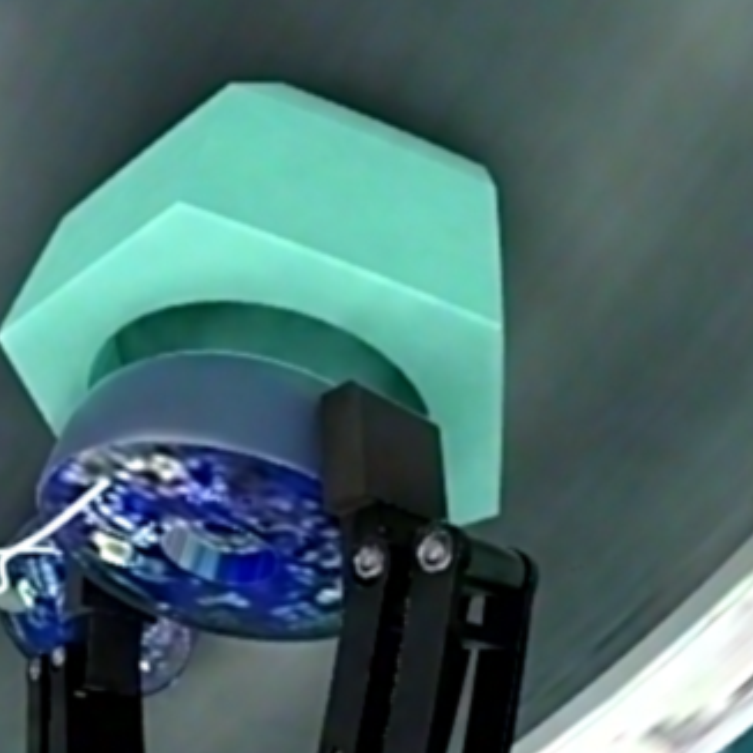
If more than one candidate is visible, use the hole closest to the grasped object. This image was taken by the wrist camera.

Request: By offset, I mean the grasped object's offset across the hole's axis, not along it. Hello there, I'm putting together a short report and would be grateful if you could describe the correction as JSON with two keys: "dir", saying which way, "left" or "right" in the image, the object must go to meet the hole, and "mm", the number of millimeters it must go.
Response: {"dir": "right", "mm": 0.7}
